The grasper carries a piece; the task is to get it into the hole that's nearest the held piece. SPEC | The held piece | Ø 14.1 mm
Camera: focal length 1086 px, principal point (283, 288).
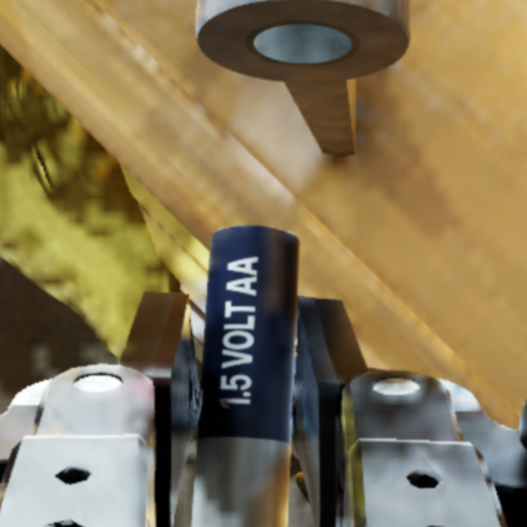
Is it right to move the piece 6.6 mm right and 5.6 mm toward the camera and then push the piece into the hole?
No. Tilt the piece's back end 3 deg away from the camera, pivoting on its leading end. Then make that move, and slide it straight in.
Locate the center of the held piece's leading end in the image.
(255, 236)
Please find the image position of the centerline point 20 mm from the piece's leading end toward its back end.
(248, 361)
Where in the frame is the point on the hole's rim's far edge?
(301, 63)
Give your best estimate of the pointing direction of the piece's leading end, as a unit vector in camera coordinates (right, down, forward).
[0.05, -0.97, 0.23]
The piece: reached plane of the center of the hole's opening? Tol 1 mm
no
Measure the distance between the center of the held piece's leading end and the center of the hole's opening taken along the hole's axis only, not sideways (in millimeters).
29.7
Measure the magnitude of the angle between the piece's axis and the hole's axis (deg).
4
